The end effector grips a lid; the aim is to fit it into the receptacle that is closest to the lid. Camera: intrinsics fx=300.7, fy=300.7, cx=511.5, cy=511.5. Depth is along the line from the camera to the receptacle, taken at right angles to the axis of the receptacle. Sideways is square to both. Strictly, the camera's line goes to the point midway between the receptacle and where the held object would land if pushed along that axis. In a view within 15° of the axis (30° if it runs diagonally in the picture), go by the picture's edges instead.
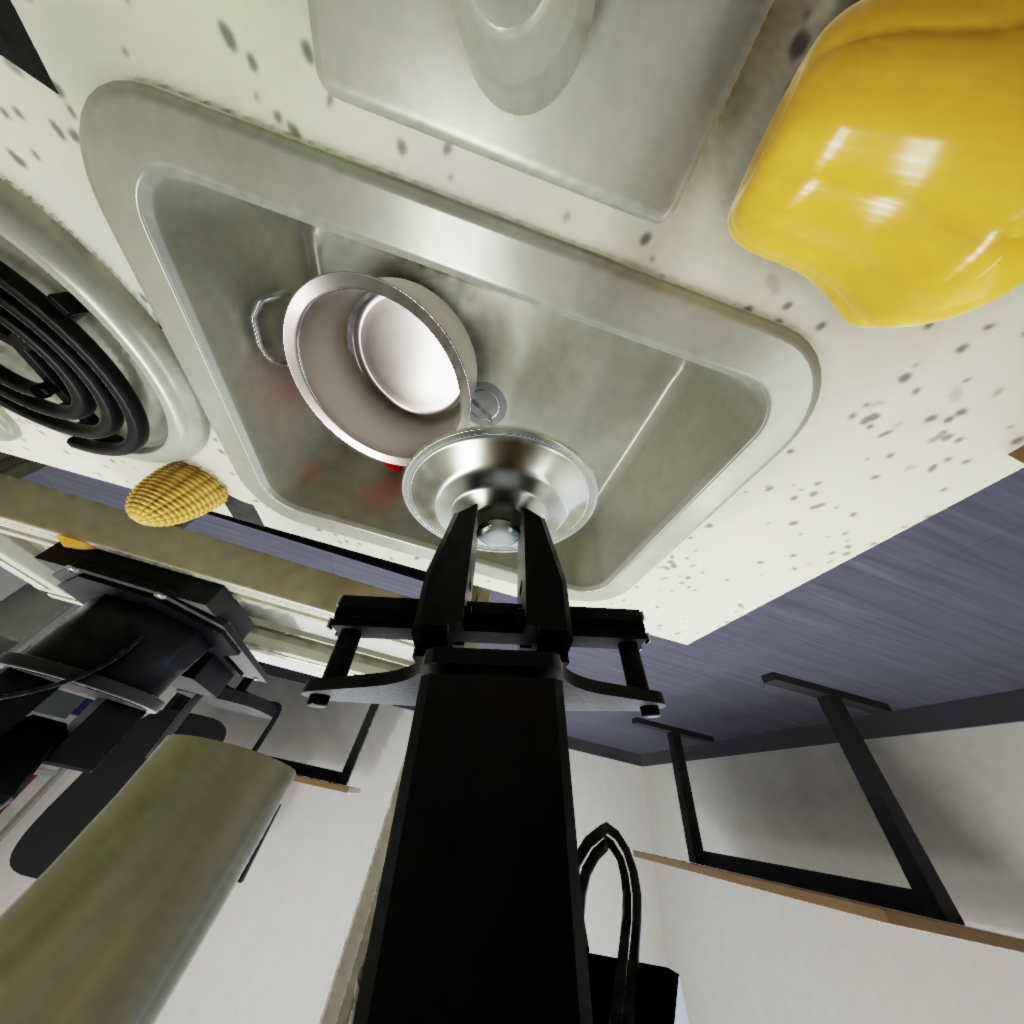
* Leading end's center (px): x=500, y=502
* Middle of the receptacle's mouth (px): x=453, y=465
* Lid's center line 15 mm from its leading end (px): x=498, y=529
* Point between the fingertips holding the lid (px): x=499, y=524
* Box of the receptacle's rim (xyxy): [107, 145, 795, 597]
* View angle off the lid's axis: 52°
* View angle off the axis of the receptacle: 40°
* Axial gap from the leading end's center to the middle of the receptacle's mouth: 20.5 mm
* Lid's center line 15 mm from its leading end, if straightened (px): x=494, y=525
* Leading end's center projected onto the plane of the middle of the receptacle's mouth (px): x=507, y=476
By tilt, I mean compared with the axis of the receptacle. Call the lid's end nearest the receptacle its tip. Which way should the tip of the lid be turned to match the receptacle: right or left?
Right
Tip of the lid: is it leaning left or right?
Left.
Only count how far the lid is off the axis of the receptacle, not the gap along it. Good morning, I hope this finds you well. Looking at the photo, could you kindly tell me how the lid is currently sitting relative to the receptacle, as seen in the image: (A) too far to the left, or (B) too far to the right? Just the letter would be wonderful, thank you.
B
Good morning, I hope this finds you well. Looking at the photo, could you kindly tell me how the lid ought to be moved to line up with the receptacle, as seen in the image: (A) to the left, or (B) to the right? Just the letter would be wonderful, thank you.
A
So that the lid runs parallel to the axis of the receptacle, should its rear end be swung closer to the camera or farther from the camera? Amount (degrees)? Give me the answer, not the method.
Closer, 6°
